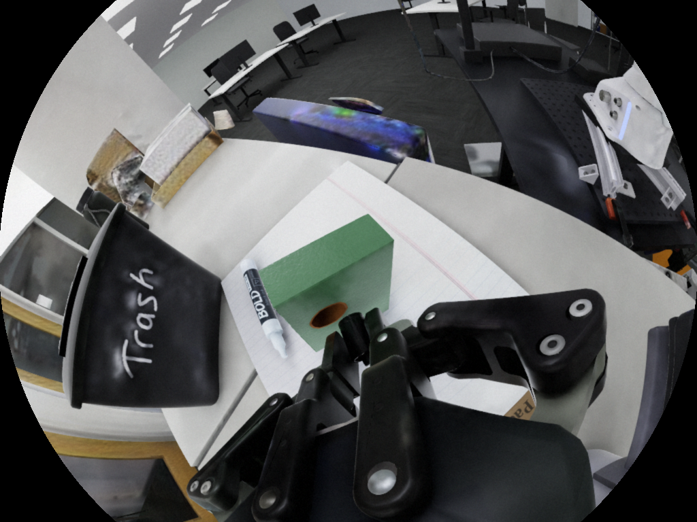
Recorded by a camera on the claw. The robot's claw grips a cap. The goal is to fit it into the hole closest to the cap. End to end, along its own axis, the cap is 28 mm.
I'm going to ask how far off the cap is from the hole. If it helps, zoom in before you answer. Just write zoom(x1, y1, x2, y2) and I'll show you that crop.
zoom(270, 270, 400, 400)
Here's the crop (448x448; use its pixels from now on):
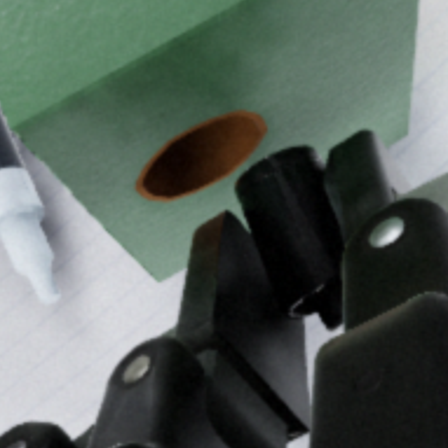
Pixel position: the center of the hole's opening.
(202, 158)
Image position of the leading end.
(275, 170)
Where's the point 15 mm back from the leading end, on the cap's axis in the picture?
(316, 248)
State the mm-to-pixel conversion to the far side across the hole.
2.5
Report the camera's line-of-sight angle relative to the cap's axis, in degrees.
68.6
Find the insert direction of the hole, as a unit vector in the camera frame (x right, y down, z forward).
[-0.51, -0.67, 0.54]
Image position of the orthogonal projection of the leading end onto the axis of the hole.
(228, 199)
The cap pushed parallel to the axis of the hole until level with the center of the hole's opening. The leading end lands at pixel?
(248, 129)
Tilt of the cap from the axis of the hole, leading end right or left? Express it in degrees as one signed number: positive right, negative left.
5.5
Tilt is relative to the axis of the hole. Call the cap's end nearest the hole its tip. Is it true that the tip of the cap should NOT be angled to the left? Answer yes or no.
no
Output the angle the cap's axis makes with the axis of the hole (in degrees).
5.5
